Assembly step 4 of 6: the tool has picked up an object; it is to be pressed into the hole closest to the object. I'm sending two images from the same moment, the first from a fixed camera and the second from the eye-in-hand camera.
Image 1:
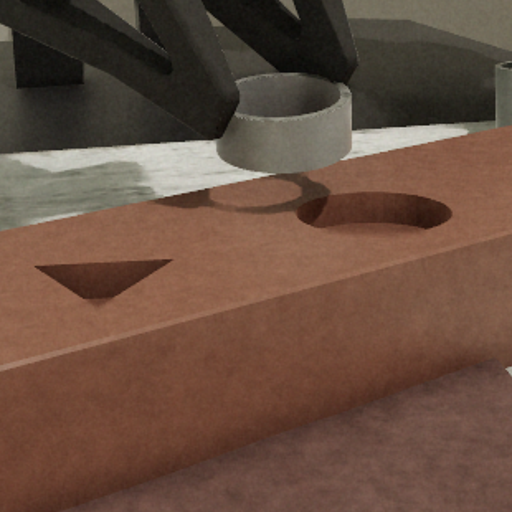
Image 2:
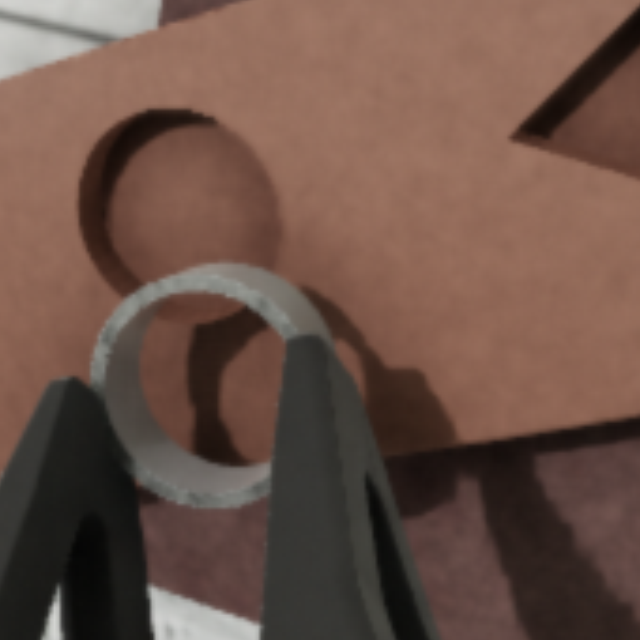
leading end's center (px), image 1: [283, 145]
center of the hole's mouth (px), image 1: [372, 211]
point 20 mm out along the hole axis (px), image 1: [369, 110]
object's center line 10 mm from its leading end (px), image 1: [280, 99]
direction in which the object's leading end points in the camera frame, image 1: [0.11, 0.94, 0.33]
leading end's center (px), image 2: [230, 373]
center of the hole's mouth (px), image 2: [175, 218]
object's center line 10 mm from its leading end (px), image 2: [203, 392]
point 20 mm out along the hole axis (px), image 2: [103, 261]
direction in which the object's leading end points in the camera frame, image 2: [0.31, -0.06, 0.95]
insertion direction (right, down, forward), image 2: [0.37, -0.23, 0.90]
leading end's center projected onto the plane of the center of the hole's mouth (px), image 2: [261, 342]
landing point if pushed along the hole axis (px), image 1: [285, 198]
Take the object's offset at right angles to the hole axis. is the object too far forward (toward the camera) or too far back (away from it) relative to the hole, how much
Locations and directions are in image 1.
too far back, 10 mm
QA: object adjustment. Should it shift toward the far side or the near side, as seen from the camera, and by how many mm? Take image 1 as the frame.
Near side, 10 mm
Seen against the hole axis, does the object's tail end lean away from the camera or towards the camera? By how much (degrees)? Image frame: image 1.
towards, 10°
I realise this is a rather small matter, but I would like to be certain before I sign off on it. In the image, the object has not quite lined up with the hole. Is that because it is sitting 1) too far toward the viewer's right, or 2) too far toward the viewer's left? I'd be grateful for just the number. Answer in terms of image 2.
1
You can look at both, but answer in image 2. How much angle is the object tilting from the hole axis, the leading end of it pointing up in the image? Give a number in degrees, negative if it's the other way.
-10
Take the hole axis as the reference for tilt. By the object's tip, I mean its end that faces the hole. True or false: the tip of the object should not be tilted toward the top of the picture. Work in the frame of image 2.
False
